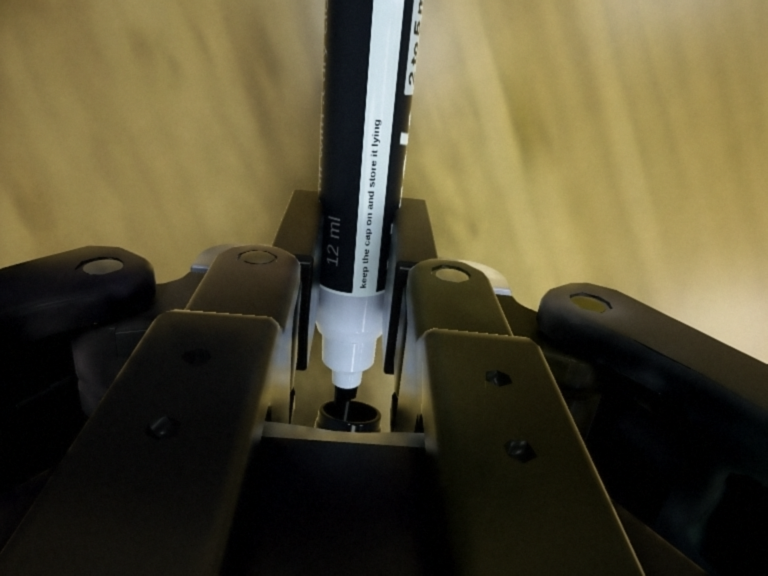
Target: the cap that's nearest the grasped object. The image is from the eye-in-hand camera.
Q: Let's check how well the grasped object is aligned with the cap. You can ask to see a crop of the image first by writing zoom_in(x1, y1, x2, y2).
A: zoom_in(250, 300, 430, 480)
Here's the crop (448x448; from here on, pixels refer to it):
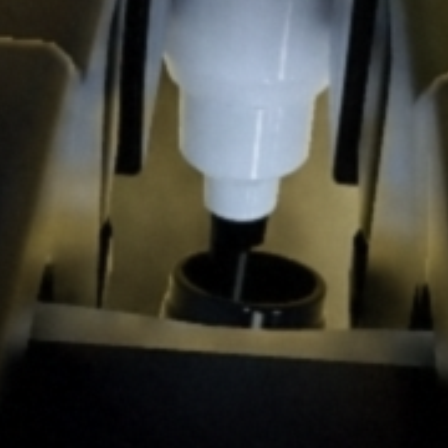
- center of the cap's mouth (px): (250, 276)
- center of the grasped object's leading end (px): (226, 261)
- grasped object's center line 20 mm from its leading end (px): (239, 77)
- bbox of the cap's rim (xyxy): [183, 250, 316, 303]
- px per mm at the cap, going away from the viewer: 3.9
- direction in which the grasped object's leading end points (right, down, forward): [-0.09, 0.92, 0.38]
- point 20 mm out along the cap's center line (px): (277, 74)
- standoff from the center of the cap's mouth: 1.0 mm
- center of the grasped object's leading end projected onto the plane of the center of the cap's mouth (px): (225, 271)
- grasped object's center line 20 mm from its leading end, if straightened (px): (253, 60)

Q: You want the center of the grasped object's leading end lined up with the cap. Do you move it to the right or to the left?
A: right

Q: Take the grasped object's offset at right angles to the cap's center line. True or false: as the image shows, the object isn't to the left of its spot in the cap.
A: False

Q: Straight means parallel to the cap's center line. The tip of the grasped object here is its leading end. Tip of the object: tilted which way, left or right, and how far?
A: 3° to the right

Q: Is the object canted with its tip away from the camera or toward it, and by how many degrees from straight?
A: Tip away from the camera, 14°

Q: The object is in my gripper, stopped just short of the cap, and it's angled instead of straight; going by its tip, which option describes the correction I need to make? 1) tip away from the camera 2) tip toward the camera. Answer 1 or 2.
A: 2
